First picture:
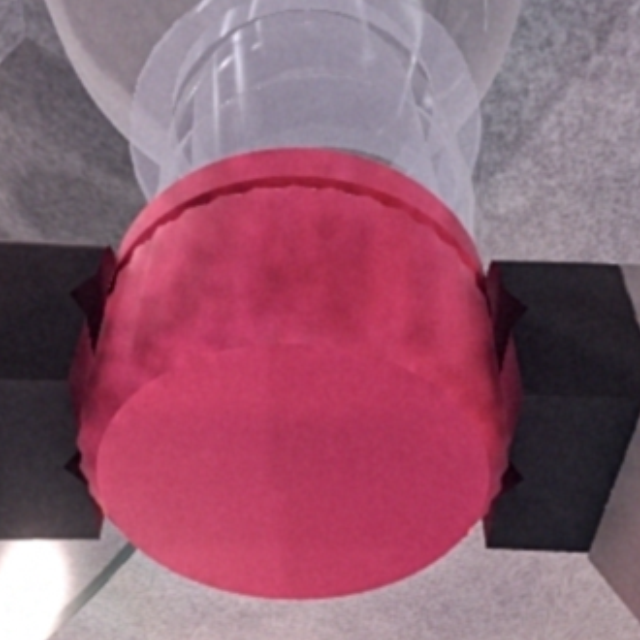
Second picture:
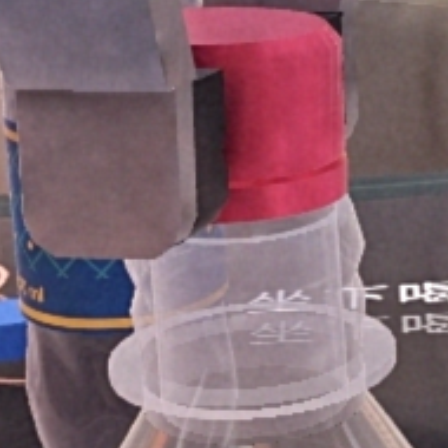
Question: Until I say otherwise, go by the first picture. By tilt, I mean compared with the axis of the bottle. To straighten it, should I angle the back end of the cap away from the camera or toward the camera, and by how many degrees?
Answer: Away from the camera, 2 degrees
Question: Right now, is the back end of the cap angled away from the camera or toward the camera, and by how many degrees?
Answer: Toward the camera, 2 degrees
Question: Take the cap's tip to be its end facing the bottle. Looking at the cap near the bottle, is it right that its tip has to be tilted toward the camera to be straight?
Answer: Yes
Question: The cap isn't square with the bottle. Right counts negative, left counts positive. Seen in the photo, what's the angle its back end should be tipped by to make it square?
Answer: -4°
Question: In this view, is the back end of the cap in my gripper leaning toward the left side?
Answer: Yes
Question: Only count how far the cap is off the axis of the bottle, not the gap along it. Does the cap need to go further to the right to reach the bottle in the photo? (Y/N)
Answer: Y
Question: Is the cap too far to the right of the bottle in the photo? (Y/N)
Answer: N
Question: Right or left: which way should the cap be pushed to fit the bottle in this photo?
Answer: It should be pushed to the right.
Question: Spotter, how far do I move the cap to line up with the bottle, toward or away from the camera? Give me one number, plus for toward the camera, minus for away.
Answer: +4 mm
